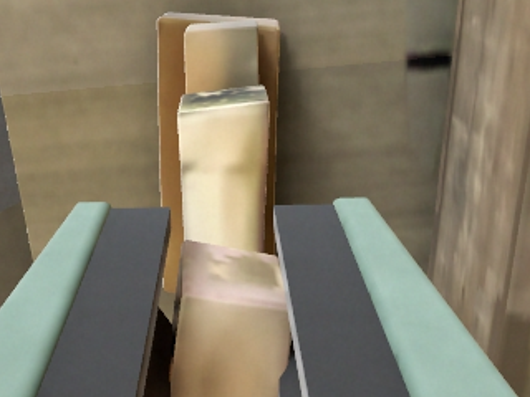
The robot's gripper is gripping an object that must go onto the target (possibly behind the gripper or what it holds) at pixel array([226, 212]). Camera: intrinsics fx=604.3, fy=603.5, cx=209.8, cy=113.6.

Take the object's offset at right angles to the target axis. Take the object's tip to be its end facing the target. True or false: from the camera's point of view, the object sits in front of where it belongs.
True
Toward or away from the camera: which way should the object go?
Away from the camera
